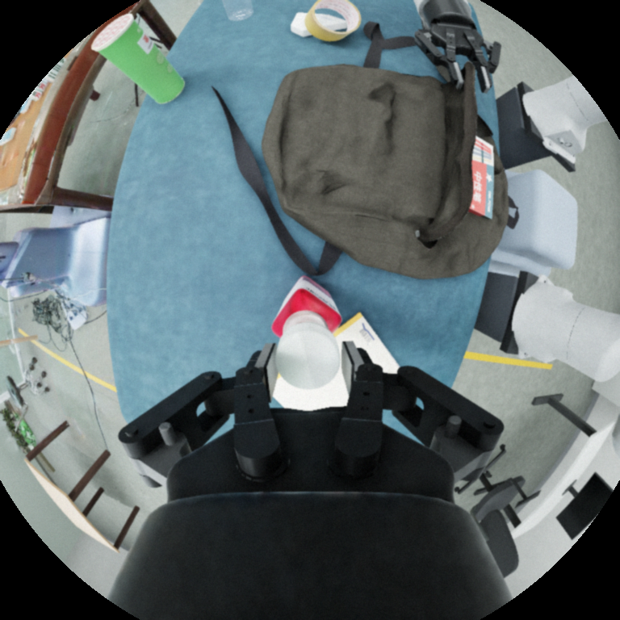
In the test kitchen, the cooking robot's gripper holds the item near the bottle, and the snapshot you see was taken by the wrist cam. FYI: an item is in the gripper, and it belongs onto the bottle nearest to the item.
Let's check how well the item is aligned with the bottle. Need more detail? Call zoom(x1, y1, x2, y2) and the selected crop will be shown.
zoom(220, 260, 340, 380)
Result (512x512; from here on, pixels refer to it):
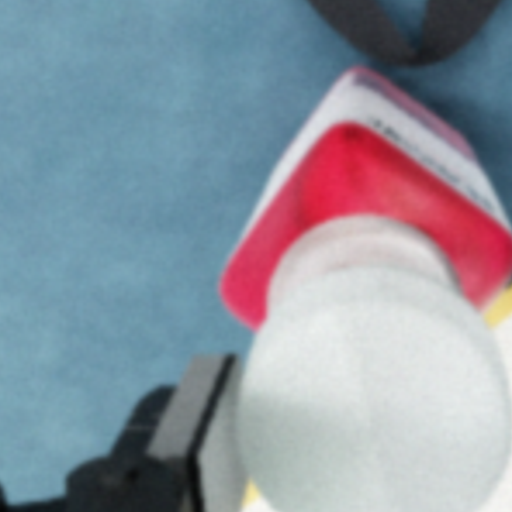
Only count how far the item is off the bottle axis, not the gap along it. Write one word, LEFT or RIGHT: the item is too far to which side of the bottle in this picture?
RIGHT
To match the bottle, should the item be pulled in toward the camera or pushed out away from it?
Pushed out
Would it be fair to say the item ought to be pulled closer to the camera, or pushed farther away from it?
pushed
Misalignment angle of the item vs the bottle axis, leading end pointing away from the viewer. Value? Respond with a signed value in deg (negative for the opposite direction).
0
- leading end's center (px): (376, 386)
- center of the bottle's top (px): (364, 345)
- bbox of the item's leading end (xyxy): [248, 262, 505, 499]
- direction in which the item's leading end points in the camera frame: [0.00, -0.23, 0.97]
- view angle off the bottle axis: 21°
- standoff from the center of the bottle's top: 30.6 mm
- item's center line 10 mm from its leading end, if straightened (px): (377, 412)
